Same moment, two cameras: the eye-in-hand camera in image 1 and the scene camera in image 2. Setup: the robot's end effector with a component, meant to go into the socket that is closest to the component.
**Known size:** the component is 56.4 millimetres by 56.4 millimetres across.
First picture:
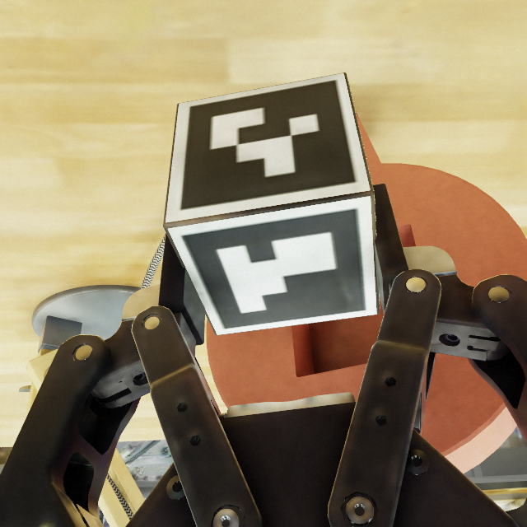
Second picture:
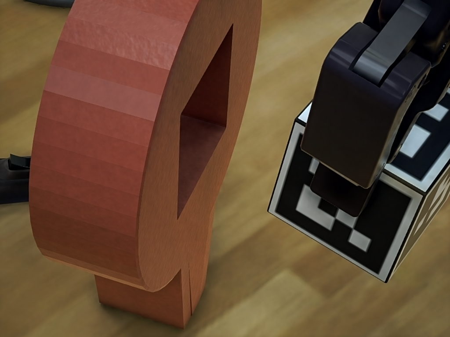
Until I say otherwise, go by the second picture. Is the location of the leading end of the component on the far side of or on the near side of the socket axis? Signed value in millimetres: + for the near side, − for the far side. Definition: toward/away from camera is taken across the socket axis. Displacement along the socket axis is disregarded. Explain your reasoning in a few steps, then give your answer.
The second picture: leading end at (315, 126), socket at (205, 121)
The first picture: leading end at (290, 262), socket at (354, 298)
Let g be the gap along the axis, d the offset away from the second picture's camera, and s the offset downward in the second picture
s ≈ -10.3 mm
In the second picture it looks 42.8 mm out along the axis: 0.97 g + 0.23 d = 42.8
In the first picture it looks 23.4 mm out along the axis: 0.49 g + 0.78 d + 0.38 s = 23.4
Solving: g = 42.1 mm, d = 8.6 mm
So: -8.6
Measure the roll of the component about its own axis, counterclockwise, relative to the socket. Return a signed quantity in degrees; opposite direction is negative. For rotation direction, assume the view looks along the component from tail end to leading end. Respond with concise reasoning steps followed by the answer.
Across its leading end, its midline runs from (279, 167) to (348, 87)
Matched to the socket, that would run from (279, 166) to (348, 88)
So it's rolled about 1° counterclockwise
So: 1
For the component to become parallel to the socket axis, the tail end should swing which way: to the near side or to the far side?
far side
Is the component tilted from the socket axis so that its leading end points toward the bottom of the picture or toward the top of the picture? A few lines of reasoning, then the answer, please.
Leading end at (315, 126)
50 mm back along its center line: (423, 189)
If it were straight, that would be at (436, 160)
The difference has a component of 31.4 px toward the bottom of the picture
At about 2.55 px/mm, that's 31.4 / 2.55 = 12.3 mm
Its tail end leans asin(12.3 / 50) = 14° that way, so its leading end points toward the top of the picture
So: up
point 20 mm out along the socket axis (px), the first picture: (341, 277)
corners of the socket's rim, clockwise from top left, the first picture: (285, 258), (410, 223), (441, 348), (296, 377)
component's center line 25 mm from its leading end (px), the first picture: (279, 215)
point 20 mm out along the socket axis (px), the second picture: (252, 135)
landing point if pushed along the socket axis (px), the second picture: (216, 98)
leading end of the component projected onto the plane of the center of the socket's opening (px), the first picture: (325, 308)
